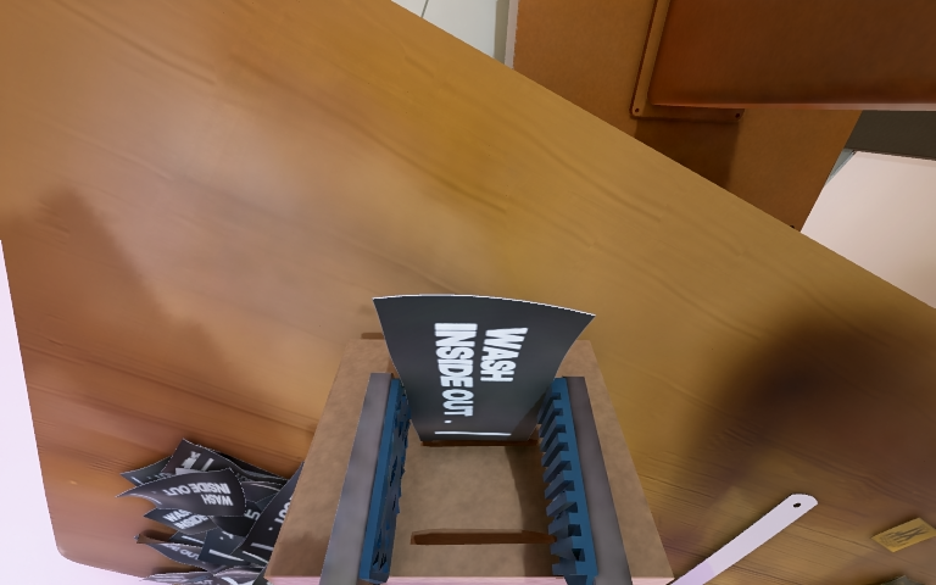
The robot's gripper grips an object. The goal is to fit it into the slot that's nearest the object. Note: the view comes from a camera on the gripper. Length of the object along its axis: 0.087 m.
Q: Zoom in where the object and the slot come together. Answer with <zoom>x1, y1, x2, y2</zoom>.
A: <zoom>320, 140, 730, 550</zoom>
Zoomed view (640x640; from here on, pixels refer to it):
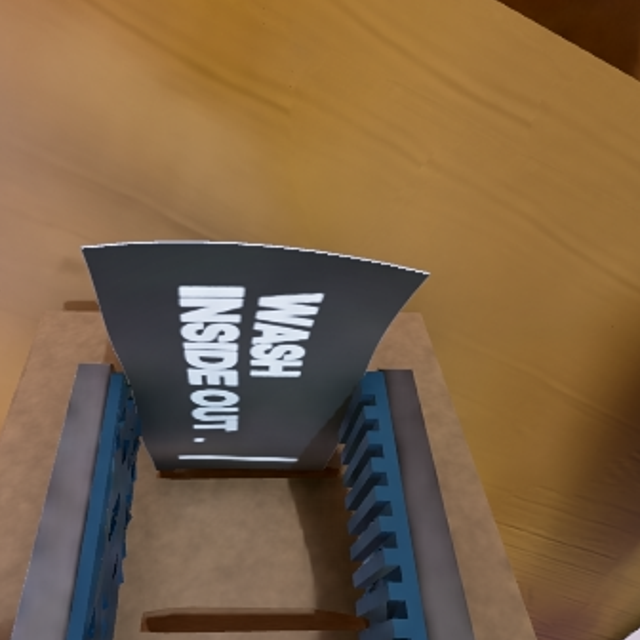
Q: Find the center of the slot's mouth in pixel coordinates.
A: [249, 469]
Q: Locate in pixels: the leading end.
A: [239, 469]
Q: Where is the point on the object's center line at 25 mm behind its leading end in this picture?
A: [241, 433]
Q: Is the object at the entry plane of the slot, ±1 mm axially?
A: yes
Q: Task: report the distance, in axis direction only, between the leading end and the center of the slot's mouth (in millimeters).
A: 0
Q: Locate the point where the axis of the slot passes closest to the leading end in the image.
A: [249, 469]
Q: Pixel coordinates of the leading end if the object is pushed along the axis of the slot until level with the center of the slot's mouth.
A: [239, 469]
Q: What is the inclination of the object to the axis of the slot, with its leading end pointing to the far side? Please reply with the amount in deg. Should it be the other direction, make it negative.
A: 12
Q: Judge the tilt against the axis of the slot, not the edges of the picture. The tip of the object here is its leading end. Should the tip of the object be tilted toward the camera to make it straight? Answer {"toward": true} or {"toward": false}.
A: {"toward": true}
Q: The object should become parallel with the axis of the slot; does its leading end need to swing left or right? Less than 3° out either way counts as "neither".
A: neither
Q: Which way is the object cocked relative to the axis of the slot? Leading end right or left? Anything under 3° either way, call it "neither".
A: neither
